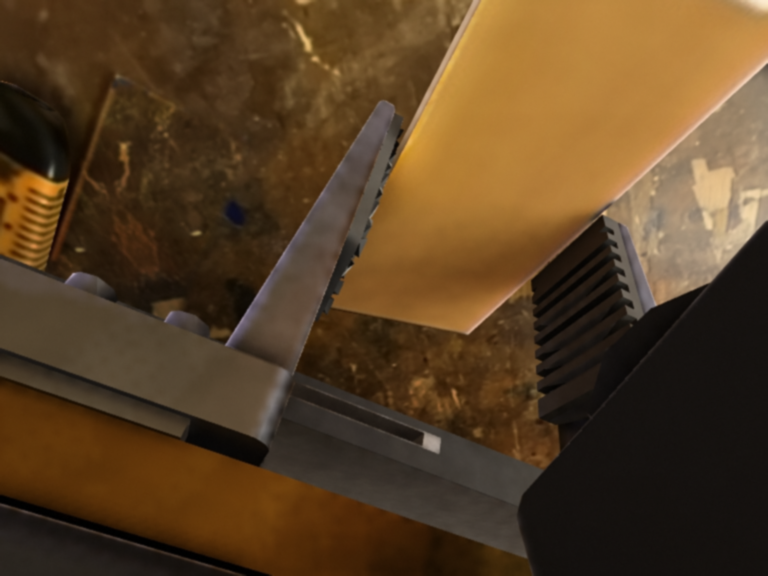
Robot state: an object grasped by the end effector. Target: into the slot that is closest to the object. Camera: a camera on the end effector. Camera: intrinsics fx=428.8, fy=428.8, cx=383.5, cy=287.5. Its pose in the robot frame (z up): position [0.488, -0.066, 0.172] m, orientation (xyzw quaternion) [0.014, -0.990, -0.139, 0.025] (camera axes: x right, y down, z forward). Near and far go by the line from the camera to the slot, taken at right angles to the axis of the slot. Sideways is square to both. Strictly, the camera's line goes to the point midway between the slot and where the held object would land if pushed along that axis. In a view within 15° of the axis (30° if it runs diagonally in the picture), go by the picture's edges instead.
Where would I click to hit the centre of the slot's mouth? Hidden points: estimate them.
[352, 411]
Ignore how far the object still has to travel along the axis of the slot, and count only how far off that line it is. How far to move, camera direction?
20 mm toward the camera.
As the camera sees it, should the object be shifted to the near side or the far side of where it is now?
the near side
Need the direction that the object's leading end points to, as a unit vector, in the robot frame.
[0.34, 0.76, -0.56]
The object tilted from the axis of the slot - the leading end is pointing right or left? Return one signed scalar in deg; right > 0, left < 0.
-1
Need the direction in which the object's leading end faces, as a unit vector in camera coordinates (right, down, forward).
[-0.39, 0.57, 0.72]
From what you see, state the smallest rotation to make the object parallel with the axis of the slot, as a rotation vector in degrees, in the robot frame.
[0, 0, 0]
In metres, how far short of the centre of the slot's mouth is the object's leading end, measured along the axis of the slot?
0.024 m
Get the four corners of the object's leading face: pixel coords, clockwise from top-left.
[321, 298], [465, 327], [467, 335], [321, 307]
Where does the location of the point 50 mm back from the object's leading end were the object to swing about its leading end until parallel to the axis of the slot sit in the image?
[496, 192]
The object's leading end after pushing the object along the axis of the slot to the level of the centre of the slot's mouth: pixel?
[369, 355]
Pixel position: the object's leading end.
[398, 318]
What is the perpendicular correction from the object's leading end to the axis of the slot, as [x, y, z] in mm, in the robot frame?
[5.0, 10.4, 17.4]
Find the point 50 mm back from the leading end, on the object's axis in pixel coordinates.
[497, 194]
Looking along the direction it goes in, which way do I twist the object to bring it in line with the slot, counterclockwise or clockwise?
Twist it 15° clockwise.
